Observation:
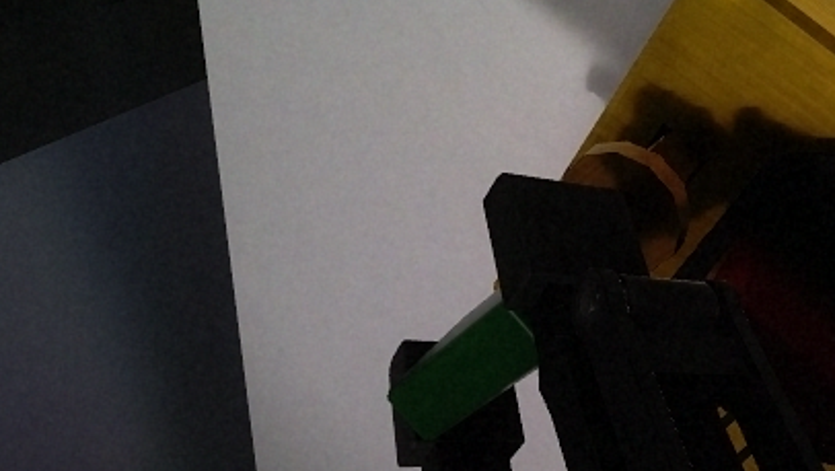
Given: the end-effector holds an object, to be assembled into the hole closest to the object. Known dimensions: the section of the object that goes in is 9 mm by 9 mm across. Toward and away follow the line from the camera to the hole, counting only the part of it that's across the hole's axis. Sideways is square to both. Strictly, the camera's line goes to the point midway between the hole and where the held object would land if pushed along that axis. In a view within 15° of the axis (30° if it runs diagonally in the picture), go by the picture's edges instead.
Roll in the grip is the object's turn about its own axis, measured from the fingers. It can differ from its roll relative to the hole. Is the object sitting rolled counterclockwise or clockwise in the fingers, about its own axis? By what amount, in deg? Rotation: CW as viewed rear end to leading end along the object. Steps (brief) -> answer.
Across its leading end, its midline runs from (663, 138) to (688, 167)
Square in the fingers, that would run from (660, 140) to (691, 165)
So it's rolled about 12° clockwise
So: clockwise, 12°

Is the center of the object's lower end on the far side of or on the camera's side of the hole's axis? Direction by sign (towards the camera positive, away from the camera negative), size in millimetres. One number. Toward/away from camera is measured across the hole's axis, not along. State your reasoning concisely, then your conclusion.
Leading end at (676, 153), hole at (671, 160)
Gap along the axis ≈ 1.8 mm
Pushed straight in, it lands at (679, 149)
Its miss has a component of 12.8 px towards the camera
Scale that way ≈ 4.04 px/mm
Offset = 12.8 / 4.04 = 3.2 mm
So: 3.2

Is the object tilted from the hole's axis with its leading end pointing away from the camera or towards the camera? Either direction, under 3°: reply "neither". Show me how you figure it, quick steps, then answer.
Leading end at (676, 153)
50 mm back along its center line: (554, 280)
If it were straight, that would be at (555, 280)
The difference has a component of 0.7 px away from the camera
At about 4.54 px/mm, that's 0.7 / 4.54 = 0.2 mm
Its rear end leans asin(0.2 / 50) = 0° that way
So: neither

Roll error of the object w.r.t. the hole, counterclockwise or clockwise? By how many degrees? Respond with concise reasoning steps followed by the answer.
Across its leading end, its midline runs from (663, 138) to (688, 167)
Matched to the hole, that would run from (660, 141) to (691, 165)
So it's rolled about 13° clockwise
So: clockwise, 13°
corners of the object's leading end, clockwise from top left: (650, 148), (675, 127), (702, 157), (676, 177)
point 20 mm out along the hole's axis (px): (631, 203)
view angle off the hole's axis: 34°
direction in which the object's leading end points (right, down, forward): [0.41, -0.41, 0.81]
